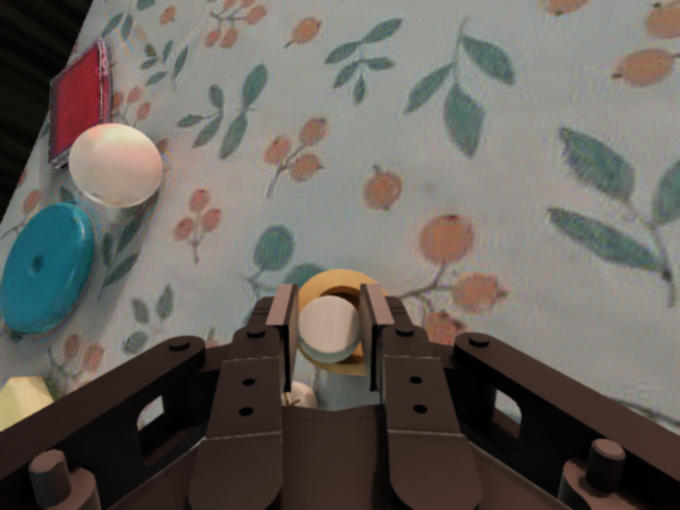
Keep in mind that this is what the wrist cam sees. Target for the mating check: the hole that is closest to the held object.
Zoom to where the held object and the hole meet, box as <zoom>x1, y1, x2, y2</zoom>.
<zoom>260, 230, 440, 410</zoom>
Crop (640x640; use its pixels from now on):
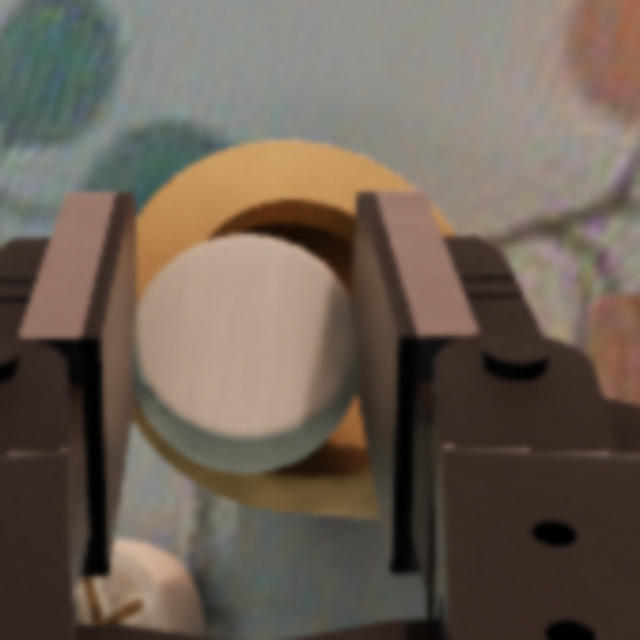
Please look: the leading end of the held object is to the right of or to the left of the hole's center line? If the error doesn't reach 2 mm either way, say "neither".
left
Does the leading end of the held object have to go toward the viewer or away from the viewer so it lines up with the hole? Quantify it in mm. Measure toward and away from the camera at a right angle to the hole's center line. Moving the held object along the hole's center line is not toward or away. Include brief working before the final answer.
Leading end at [246, 370], hole at [301, 298]
Gap along the axis ≈ 4.5 mm
Pushed straight in, it lands at [240, 385]
Its miss has a component of 103.0 px toward the viewer
Scale that way ≈ 8.22 px/mm
Offset = 103.0 / 8.22 = 12.5 mm
Answer: away, 12.5 mm
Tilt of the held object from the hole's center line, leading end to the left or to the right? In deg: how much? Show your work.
Leading end at [246, 370]
10 mm back along its center line: [245, 332]
If it were straight, that would be at [259, 333]
The difference has a component of 12.9 px to the left
At about 9.86 px/mm, that's 12.9 / 9.86 = 1.3 mm
Its tail end leans asin(1.3 / 10) = 7° that way, so its leading end points to the right
Answer: right, 7 degrees
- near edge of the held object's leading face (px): [208, 471]
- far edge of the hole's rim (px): [335, 207]
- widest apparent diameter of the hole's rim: 225 px
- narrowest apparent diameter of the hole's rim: 201 px
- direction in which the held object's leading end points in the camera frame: [-0.02, 0.54, 0.84]
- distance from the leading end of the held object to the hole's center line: 12.9 mm
